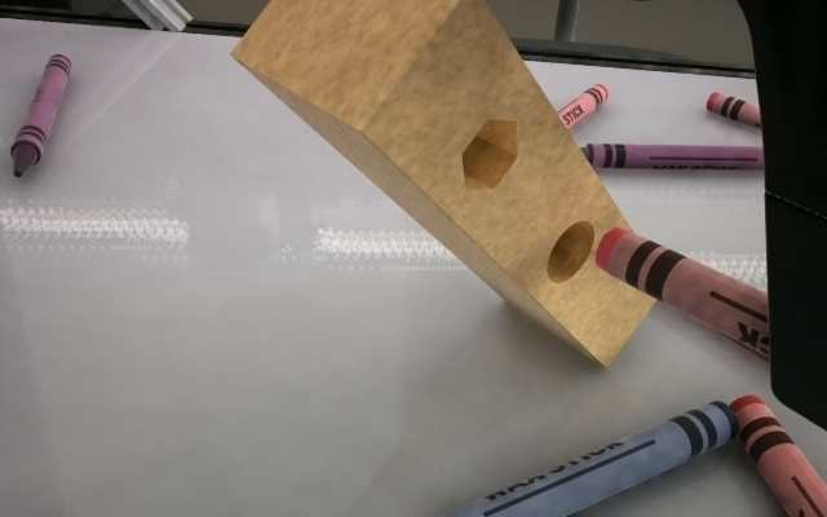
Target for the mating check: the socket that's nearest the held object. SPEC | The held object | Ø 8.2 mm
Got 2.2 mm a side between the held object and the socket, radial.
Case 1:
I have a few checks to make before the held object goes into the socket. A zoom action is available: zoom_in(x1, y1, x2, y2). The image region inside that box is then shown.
zoom_in(490, 80, 760, 350)
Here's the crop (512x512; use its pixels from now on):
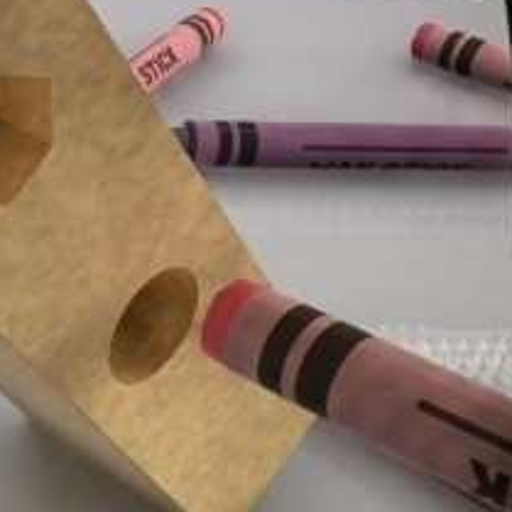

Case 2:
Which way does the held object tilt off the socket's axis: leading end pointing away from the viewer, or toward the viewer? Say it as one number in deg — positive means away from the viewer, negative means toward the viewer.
+1

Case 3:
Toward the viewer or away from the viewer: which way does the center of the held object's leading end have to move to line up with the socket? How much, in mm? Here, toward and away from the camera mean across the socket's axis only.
2.3 mm away

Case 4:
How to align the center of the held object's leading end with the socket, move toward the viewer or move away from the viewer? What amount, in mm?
2.3 mm away

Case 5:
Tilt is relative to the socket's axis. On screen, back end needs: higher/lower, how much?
Lower, 3°

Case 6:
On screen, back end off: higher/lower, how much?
Higher, 3°

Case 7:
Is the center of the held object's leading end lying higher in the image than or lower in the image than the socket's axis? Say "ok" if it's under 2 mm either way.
Higher
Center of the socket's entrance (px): [154, 326]
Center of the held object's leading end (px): [224, 317]
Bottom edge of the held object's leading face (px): [203, 356]
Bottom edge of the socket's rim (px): [120, 383]
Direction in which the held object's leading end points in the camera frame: [-0.64, -0.40, 0.65]
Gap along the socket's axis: 7.1 mm
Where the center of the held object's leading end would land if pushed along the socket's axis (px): [165, 284]
